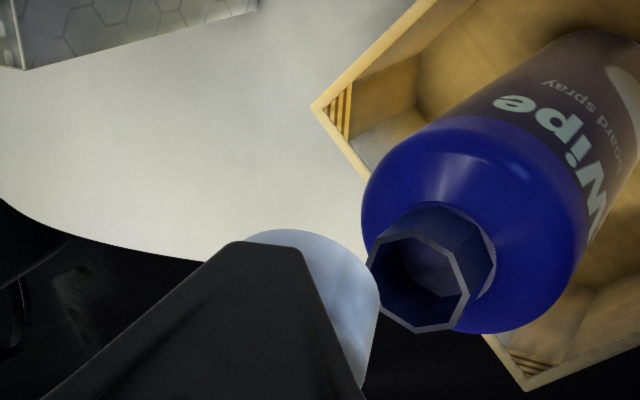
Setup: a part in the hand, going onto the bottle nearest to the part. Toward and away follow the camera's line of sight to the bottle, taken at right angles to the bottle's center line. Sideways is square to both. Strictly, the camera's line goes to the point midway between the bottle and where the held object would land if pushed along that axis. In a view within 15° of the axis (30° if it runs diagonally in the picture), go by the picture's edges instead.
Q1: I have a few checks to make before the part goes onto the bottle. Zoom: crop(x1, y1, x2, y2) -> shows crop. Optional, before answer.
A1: crop(210, 60, 550, 400)
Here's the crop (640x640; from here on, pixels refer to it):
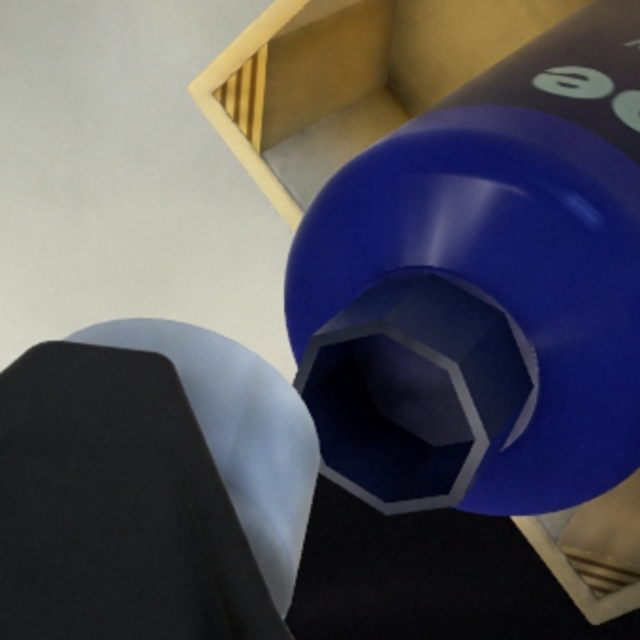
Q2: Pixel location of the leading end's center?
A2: [170, 434]
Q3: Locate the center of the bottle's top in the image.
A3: [383, 419]
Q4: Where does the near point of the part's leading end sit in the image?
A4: [253, 346]
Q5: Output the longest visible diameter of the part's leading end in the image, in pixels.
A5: 303
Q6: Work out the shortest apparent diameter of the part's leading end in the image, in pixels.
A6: 214
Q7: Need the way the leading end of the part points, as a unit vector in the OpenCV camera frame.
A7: [0.21, -0.57, 0.80]
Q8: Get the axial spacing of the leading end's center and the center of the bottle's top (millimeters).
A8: 24
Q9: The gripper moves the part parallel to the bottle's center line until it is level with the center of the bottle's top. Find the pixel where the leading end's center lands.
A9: [290, 335]
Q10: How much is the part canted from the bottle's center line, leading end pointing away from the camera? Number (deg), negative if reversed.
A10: 3
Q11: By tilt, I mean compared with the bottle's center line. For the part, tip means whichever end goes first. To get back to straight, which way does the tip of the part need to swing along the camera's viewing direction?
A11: Toward the camera
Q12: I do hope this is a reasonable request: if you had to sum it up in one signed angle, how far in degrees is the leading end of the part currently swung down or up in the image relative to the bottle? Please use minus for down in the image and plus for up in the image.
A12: +22°
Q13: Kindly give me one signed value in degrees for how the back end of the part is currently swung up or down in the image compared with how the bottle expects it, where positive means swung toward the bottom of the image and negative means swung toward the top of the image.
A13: +22°
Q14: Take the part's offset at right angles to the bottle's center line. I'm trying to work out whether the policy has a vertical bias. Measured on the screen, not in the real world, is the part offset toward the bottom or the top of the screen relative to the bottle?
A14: Top
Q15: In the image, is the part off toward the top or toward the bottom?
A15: Top
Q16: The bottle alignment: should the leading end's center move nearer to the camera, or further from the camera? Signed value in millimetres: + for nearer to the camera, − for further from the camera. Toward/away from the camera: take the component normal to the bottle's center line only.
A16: 2
